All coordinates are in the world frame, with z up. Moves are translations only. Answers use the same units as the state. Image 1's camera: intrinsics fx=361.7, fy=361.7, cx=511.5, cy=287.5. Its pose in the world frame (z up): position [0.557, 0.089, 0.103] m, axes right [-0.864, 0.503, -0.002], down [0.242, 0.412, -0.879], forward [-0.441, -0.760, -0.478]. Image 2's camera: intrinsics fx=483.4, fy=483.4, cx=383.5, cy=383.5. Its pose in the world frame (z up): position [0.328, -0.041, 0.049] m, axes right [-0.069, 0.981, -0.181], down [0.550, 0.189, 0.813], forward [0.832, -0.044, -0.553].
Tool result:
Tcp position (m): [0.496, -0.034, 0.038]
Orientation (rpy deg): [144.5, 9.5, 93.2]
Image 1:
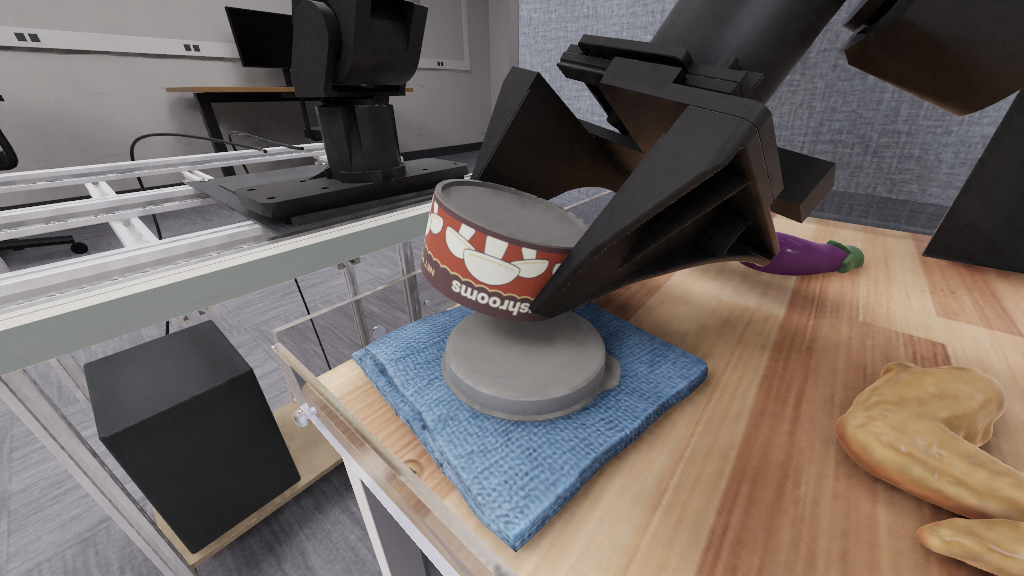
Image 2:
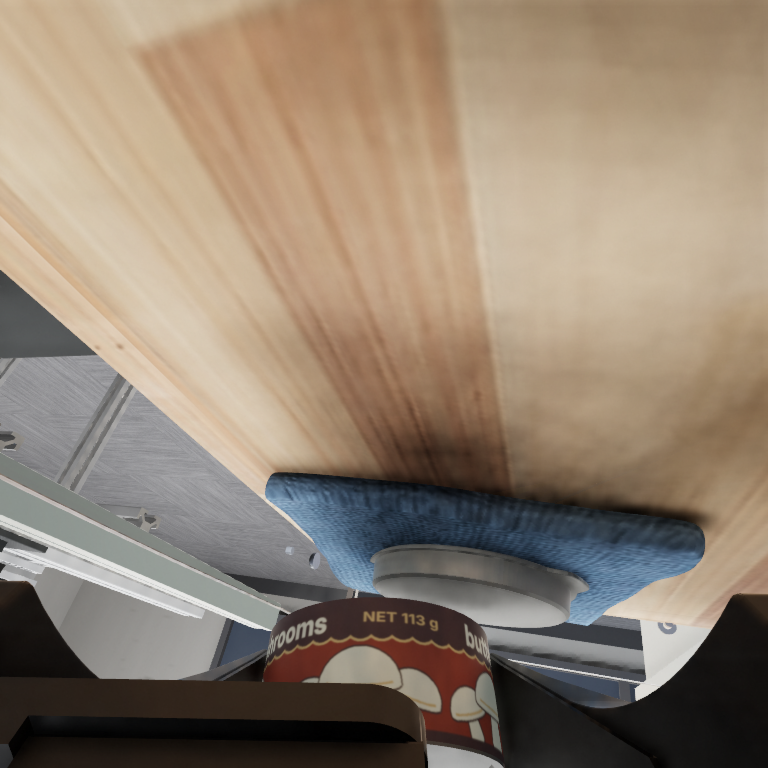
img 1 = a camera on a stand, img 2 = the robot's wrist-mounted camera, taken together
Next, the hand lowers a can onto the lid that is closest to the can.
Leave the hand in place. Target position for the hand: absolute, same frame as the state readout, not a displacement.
[0.496, -0.034, 0.038]
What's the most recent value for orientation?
[144.5, 9.5, 93.2]
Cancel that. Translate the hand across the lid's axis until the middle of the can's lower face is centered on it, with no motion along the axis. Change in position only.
[0.002, 0.026, 0.000]
